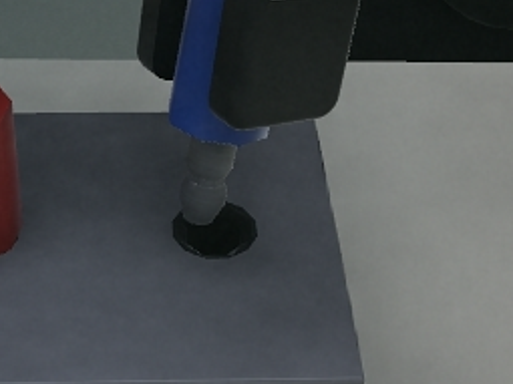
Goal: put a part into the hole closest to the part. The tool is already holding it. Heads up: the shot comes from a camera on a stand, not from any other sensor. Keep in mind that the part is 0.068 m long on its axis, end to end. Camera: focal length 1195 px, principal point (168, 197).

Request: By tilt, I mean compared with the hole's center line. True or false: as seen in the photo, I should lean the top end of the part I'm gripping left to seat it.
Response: True

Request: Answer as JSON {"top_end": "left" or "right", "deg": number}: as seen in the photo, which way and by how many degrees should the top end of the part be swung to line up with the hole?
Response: {"top_end": "left", "deg": 8}

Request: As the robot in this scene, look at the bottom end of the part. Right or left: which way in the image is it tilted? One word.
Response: left

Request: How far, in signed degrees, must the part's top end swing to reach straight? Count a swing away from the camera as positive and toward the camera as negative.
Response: -15°

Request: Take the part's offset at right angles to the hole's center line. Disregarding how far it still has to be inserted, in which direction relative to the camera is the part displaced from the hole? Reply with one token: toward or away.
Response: toward

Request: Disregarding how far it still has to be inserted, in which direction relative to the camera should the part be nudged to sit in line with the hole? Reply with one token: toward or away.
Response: away

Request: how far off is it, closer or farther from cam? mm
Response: closer, 5 mm

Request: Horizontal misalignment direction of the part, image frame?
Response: left

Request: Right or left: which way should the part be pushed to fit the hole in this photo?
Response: It should be pushed to the right.

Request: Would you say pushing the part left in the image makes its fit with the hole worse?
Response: Yes
